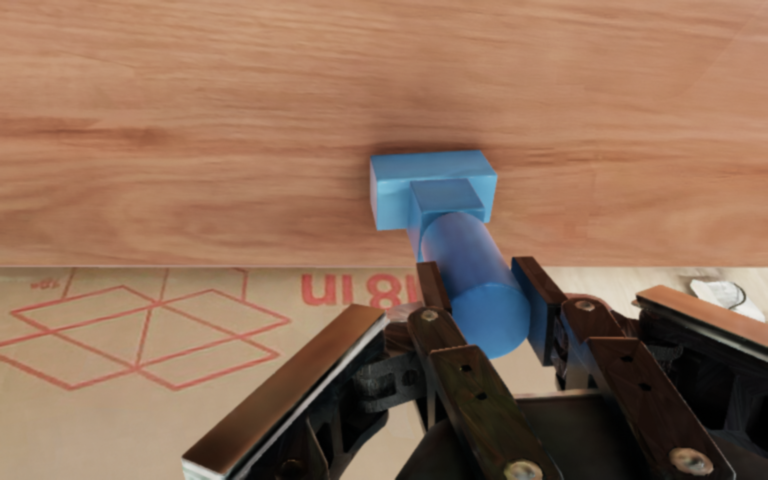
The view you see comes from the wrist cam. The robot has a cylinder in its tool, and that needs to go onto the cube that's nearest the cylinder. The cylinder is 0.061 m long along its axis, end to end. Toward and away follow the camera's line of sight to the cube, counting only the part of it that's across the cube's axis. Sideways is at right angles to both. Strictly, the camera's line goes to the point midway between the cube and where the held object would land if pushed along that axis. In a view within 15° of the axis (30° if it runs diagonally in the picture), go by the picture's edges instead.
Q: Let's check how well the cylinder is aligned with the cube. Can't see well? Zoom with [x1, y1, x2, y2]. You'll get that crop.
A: [280, 110, 590, 420]
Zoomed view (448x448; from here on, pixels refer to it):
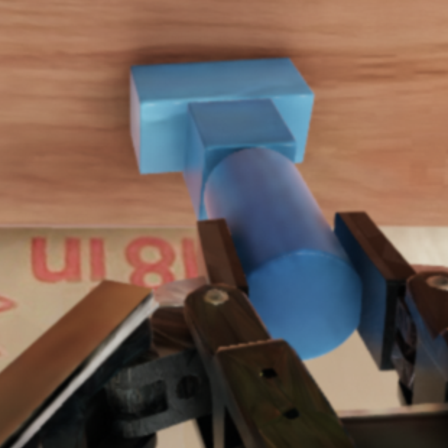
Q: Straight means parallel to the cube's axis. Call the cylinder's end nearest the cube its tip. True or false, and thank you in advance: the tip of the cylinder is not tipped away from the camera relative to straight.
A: False
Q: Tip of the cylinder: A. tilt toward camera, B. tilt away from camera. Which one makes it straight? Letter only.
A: A
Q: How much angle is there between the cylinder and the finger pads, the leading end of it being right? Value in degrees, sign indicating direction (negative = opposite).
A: 0
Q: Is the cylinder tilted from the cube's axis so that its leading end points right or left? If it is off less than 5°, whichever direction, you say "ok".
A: ok
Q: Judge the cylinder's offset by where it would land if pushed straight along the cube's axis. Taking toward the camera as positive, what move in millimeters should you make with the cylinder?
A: -2 mm
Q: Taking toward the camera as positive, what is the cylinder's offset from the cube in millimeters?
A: 2 mm
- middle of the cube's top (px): (247, 186)
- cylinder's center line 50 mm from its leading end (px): (288, 282)
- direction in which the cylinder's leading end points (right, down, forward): [-0.03, -0.41, 0.91]
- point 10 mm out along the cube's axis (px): (255, 205)
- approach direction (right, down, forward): [-0.14, -0.59, 0.80]
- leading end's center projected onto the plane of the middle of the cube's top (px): (247, 179)
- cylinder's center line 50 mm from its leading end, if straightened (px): (306, 314)
